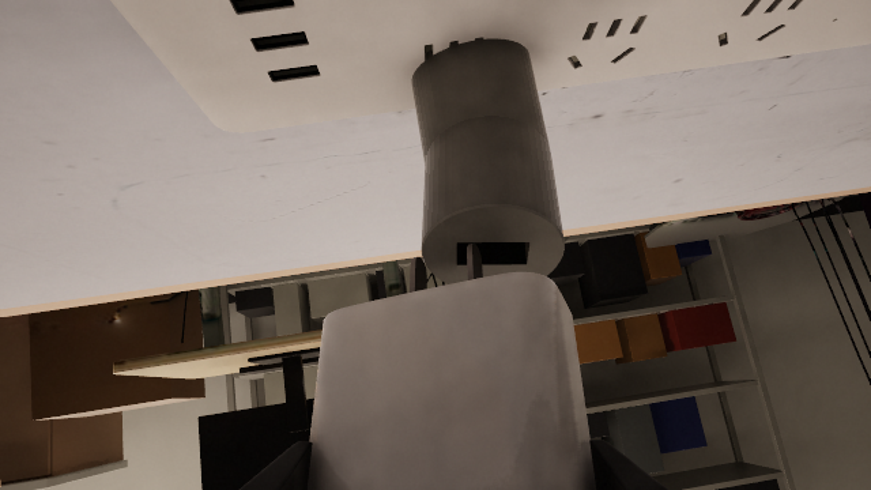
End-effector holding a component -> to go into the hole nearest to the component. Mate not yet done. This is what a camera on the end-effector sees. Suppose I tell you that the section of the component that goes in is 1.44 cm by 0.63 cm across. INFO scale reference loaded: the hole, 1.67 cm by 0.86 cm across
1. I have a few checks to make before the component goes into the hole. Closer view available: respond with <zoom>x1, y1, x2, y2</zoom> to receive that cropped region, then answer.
<zoom>280, 100, 670, 490</zoom>
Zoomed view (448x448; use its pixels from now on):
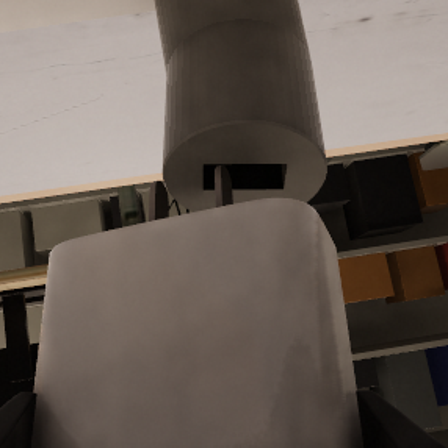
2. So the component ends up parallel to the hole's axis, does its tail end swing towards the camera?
Yes
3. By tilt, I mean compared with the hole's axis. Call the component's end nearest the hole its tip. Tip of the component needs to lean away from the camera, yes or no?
Yes
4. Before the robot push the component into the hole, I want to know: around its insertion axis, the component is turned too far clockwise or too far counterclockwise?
Too far counterclockwise
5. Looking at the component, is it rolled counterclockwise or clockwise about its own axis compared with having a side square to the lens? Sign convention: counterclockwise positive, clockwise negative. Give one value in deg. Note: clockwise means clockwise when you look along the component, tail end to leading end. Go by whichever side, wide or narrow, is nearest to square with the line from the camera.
22
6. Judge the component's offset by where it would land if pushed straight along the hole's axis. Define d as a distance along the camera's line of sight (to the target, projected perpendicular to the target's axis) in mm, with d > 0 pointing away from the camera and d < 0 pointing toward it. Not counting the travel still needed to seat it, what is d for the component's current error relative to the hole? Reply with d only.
-6.9
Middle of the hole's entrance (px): [244, 177]
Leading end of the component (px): [190, 175]
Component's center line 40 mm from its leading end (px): [193, 387]
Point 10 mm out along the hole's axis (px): [246, 218]
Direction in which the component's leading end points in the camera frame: [0.00, -0.83, 0.56]
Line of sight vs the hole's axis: 53°
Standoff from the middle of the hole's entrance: 4.6 mm
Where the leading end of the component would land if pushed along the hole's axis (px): [190, 156]
